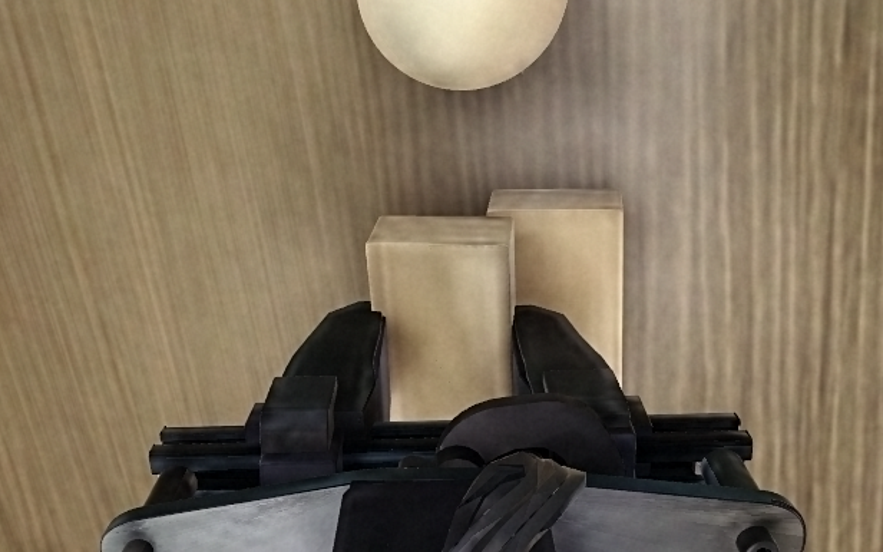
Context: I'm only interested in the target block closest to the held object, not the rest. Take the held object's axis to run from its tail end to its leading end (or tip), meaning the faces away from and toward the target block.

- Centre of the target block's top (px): [557, 388]
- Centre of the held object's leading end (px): [452, 335]
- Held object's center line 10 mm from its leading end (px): [446, 359]
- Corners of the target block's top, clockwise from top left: [484, 209], [625, 207], [622, 546], [501, 538]
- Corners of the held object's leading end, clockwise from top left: [378, 215], [513, 215], [519, 446], [399, 439]
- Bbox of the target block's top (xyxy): [484, 207, 625, 546]
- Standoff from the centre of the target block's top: 6.2 mm
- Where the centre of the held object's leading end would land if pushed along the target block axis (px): [455, 322]
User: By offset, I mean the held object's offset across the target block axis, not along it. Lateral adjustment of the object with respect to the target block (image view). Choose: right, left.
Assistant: Right
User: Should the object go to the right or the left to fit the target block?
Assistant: It should go to the right.
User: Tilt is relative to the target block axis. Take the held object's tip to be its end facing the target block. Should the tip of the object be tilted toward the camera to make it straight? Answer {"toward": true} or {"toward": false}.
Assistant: {"toward": false}
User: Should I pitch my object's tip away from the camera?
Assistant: Yes.
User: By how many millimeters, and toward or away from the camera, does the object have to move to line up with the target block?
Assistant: 13.1 mm away from the camera.
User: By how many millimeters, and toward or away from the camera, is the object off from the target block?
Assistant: 13.1 mm toward the camera.
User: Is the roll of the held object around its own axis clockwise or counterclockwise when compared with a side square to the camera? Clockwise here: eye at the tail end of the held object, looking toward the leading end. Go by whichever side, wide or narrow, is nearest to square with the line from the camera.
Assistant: Counterclockwise
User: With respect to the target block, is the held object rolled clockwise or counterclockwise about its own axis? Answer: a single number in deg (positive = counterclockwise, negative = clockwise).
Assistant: -1
